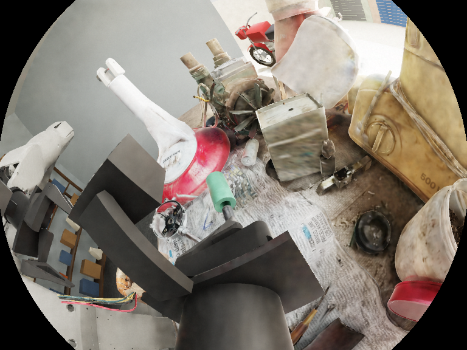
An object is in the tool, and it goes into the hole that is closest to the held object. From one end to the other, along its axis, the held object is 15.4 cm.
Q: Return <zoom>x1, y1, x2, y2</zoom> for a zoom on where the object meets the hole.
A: <zoom>180, 170, 280, 270</zoom>
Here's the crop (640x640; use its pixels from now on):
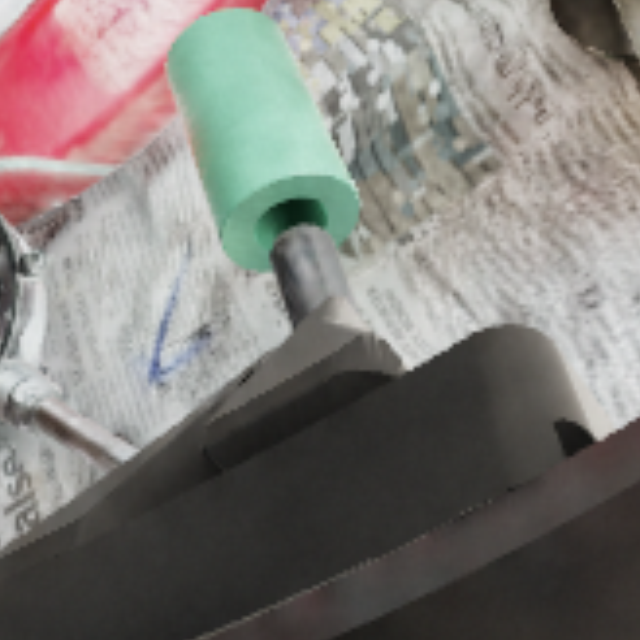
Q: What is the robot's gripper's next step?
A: Swing the object's tail end 2° right and 3° towards the camera, pivoting on its leading end. Move the object 2.2 mm away from the camera. Then slide it straight in.
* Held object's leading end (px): (298, 241)
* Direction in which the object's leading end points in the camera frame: [-0.30, -0.65, 0.70]
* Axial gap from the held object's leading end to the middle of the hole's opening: 6.0 mm
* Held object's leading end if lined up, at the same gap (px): (300, 247)
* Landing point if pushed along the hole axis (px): (289, 218)
